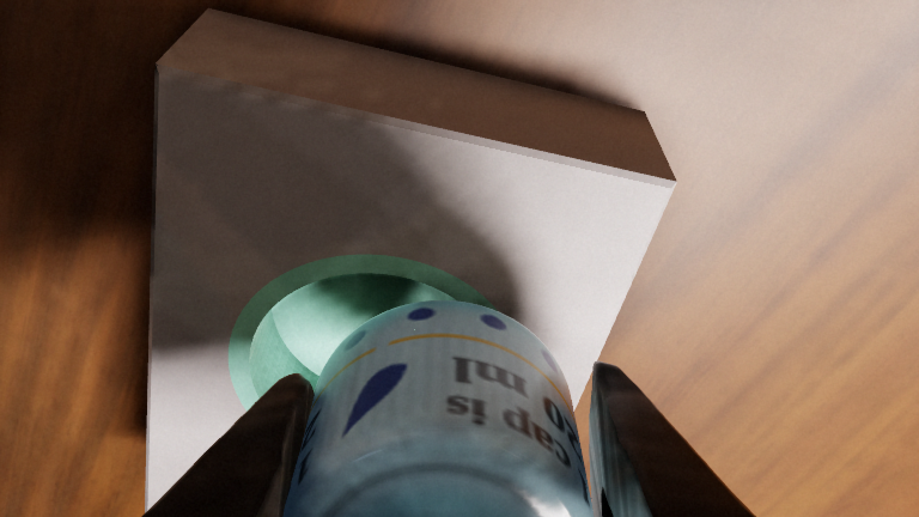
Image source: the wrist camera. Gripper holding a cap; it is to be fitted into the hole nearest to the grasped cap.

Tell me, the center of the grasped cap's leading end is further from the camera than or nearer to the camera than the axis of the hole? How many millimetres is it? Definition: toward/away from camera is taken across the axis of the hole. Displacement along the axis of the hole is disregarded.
Nearer, 4.6 mm
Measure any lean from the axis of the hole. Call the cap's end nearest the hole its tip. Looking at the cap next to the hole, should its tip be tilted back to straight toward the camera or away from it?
Its tip should be tilted back toward the camera.
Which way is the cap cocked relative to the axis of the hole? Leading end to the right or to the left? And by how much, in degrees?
Right, 1 degree
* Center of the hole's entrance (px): [375, 375]
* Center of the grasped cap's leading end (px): [442, 414]
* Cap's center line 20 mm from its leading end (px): [439, 509]
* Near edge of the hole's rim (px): [382, 273]
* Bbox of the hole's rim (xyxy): [249, 273, 500, 461]
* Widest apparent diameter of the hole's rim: 252 px
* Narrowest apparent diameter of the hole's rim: 186 px
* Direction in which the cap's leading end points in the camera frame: [0.00, -0.33, 0.94]
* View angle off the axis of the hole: 43 degrees
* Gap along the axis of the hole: 11.2 mm
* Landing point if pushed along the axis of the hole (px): [444, 358]
